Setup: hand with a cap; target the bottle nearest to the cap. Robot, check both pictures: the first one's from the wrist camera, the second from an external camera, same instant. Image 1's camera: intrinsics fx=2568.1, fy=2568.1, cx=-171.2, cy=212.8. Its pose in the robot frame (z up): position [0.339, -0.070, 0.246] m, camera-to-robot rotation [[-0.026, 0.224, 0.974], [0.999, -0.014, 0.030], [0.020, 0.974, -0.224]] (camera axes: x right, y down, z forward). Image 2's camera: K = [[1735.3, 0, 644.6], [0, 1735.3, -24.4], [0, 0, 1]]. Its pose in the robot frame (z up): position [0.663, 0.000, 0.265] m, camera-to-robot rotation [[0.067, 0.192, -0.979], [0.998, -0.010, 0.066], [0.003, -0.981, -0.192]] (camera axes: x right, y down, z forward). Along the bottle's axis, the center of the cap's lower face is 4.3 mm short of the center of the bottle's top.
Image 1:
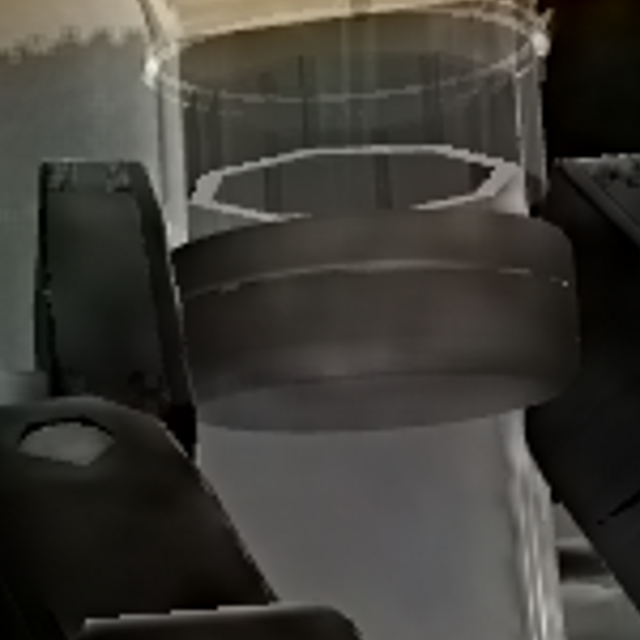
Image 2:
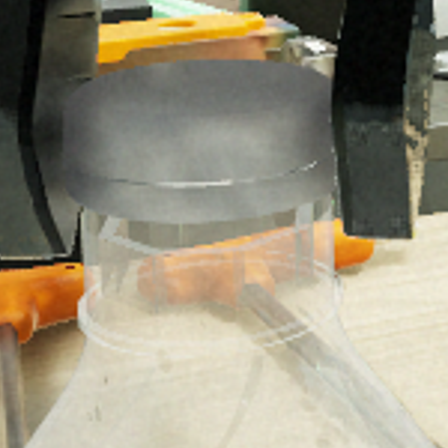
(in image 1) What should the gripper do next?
It's lined up and straight, so slide it straight on.
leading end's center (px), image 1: [356, 256]
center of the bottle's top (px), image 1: [350, 185]
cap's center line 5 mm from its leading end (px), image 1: [363, 333]
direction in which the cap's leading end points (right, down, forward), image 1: [-0.03, -0.97, 0.24]
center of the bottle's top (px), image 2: [208, 218]
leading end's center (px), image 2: [208, 181]
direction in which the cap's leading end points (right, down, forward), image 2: [-0.01, 0.98, 0.18]
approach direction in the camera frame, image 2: [0.00, 0.98, 0.19]
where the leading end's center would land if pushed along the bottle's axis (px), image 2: [210, 223]
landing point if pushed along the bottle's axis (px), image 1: [352, 190]
